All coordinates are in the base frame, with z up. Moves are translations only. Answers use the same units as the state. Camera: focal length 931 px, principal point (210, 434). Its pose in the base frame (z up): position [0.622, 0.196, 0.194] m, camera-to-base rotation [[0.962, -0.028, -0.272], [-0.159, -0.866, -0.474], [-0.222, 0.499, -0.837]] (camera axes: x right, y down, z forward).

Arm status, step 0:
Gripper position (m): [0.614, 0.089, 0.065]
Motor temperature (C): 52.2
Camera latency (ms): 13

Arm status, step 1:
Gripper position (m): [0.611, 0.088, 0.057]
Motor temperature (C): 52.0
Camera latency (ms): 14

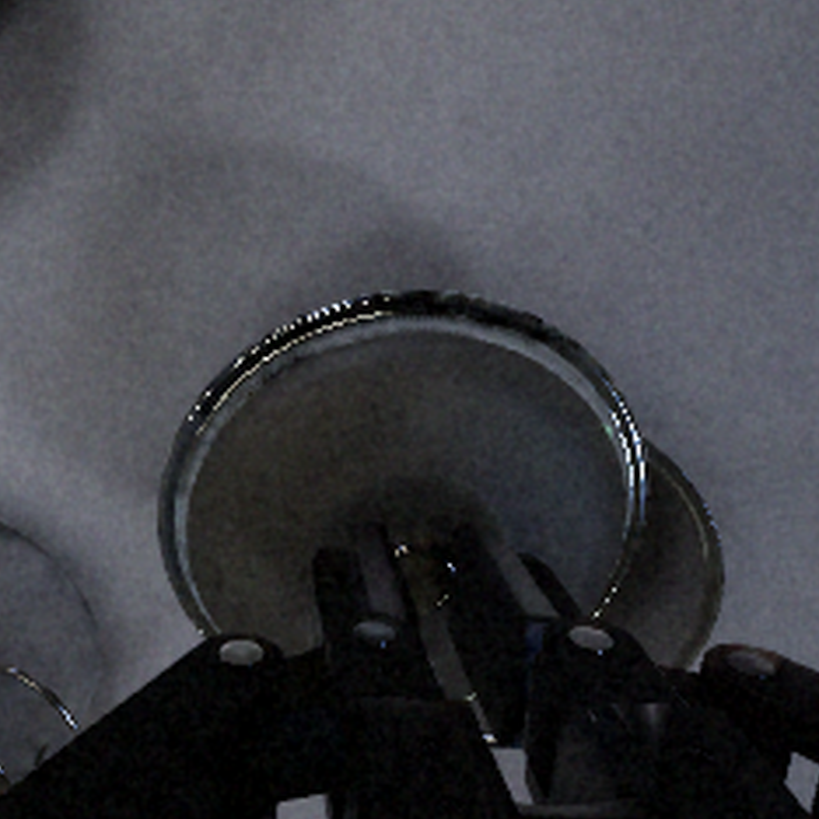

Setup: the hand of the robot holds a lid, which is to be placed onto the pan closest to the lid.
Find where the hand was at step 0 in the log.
[0.614, 0.089, 0.065]
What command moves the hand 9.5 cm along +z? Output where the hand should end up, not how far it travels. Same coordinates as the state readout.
[0.611, 0.088, 0.152]
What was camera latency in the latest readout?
14 ms
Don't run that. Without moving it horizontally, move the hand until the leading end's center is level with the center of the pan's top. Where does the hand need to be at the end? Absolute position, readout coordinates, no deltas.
[0.611, 0.088, 0.044]
